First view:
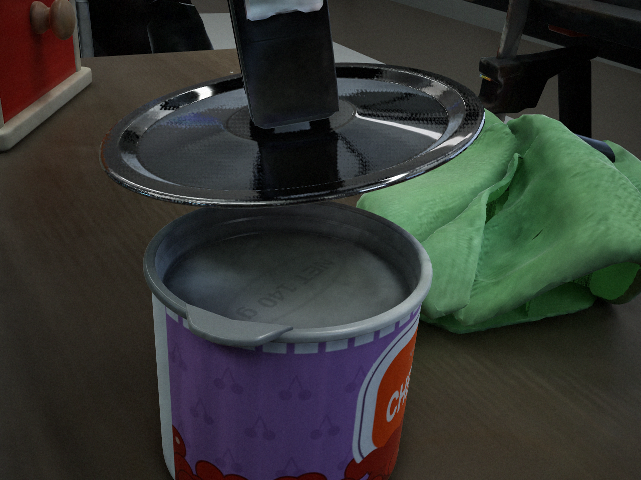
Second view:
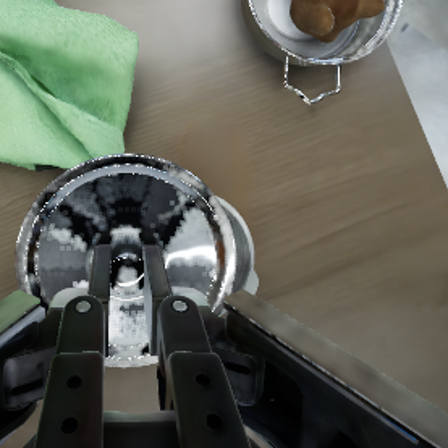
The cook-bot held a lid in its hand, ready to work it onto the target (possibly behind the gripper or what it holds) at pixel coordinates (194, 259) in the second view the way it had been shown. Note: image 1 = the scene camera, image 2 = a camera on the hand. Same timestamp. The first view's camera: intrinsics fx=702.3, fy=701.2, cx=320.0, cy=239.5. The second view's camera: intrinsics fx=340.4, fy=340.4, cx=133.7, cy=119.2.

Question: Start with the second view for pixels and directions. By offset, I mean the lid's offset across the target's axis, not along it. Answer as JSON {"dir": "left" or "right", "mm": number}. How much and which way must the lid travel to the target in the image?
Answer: {"dir": "right", "mm": 30.7}
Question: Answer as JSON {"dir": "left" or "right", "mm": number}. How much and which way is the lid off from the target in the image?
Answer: {"dir": "left", "mm": 30.7}
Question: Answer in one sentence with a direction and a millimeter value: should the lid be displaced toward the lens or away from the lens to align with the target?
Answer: It should be displaced 16.6 mm away from the lens.
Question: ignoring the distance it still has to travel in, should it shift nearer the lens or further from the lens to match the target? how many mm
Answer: further from the lens, 16.6 mm
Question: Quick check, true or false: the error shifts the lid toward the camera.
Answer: True
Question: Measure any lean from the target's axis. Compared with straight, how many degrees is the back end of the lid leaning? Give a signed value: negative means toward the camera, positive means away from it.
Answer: +9°
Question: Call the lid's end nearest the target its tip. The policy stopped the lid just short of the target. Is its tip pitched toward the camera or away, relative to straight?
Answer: Its tip is pitched toward the camera.
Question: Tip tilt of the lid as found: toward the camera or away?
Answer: As found, the tip is tilted 9° toward the camera.
